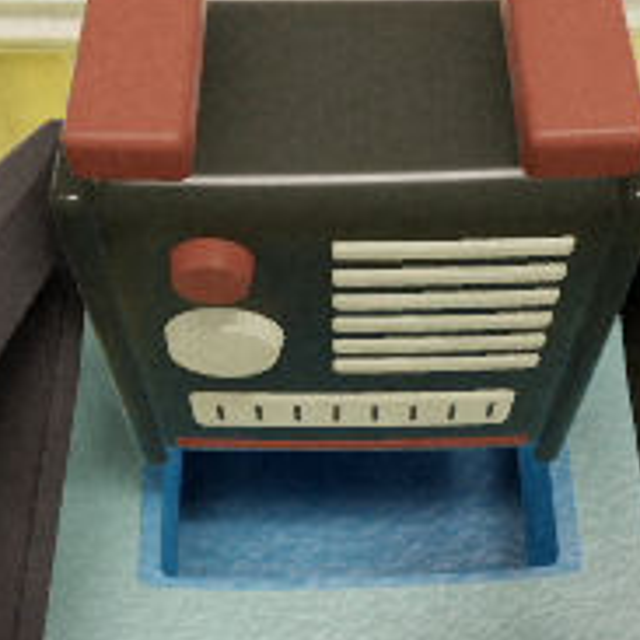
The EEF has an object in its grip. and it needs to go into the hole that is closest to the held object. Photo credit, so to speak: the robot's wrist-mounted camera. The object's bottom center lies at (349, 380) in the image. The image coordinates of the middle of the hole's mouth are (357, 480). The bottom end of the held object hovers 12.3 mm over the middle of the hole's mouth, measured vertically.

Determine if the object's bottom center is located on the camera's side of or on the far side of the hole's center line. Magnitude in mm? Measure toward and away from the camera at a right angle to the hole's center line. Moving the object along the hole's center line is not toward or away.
Far side, 9.2 mm

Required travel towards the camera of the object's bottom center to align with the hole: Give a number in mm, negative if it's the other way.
9.2

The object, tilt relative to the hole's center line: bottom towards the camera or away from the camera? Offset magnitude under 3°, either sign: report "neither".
Towards

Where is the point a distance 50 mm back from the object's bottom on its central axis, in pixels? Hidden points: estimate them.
(354, 145)

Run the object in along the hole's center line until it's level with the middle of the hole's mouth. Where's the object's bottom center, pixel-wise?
(346, 413)

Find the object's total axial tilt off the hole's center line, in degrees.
4°
